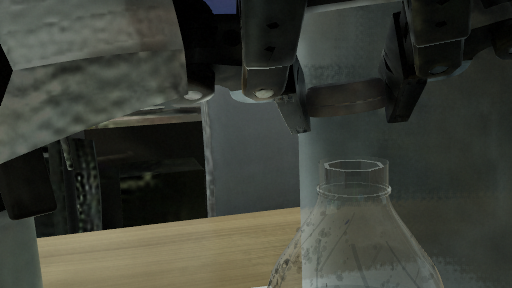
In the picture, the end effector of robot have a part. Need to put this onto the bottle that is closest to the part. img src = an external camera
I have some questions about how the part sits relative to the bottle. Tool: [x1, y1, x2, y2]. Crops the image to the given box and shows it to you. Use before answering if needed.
[270, 40, 420, 190]
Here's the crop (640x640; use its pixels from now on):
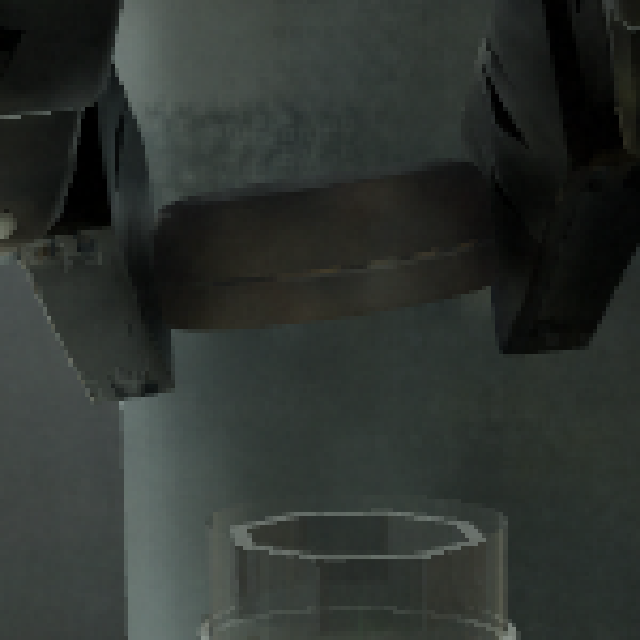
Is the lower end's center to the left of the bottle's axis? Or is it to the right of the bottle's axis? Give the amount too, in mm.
left, 1.9 mm
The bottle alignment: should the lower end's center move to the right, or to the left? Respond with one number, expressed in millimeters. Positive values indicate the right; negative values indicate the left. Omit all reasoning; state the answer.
1.9
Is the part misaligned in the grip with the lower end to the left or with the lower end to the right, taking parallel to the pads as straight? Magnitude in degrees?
right, 0.8 deg
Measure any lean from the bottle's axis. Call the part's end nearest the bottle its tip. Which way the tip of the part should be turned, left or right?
It should be turned to the left.
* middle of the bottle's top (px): (355, 533)
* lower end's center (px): (329, 302)
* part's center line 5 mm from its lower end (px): (321, 239)
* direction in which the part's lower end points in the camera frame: [0.15, 0.98, 0.14]
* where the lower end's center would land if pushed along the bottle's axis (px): (331, 539)
